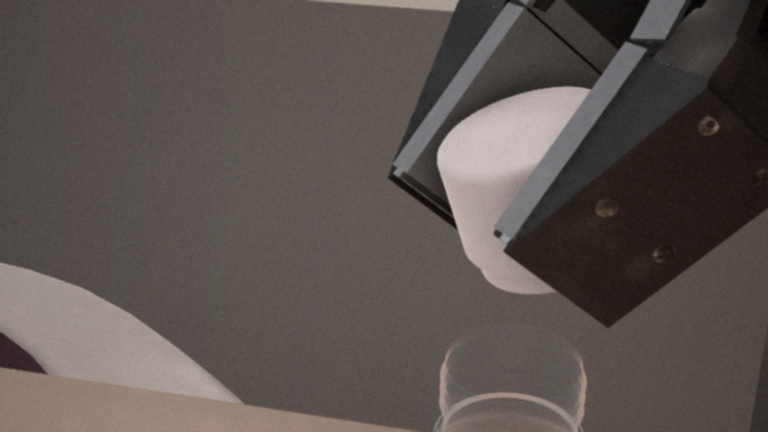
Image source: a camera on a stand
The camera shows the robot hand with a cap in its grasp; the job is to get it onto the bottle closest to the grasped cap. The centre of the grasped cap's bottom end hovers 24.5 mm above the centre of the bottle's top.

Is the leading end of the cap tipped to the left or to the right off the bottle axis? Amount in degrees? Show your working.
Leading end at [560, 247]
20 mm back along its center line: [530, 150]
If it were straight, that would be at [568, 146]
The difference has a component of 38.0 px to the left
At about 5.9 px/mm, that's 38.0 / 5.9 = 6.4 mm
Its upper end leans asin(6.4 / 20) = 19° that way, so its leading end points to the right
=> Right, 19°
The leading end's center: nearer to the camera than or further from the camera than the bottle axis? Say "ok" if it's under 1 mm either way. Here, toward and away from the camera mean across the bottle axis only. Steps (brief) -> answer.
Leading end at [560, 247], bottle at [513, 371]
Gap along the axis ≈ 24.5 mm
Pushed straight on, it lands at [551, 361]
Its miss has a component of 13.2 px further from the camera
Scale that way ≈ 3.14 px/mm
Offset = 13.2 / 3.14 = 4.2 mm
=> Further
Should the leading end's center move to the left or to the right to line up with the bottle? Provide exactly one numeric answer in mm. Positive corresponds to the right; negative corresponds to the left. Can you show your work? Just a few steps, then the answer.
Leading end at [560, 247], bottle at [513, 371]
Gap along the axis ≈ 24.5 mm
Pushed straight on, it lands at [551, 361]
Its miss has a component of 37.0 px to the right
Scale that way ≈ 5.44 px/mm
Offset = 37.0 / 5.44 = 6.8 mm
=> -6.8
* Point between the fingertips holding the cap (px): [500, 238]
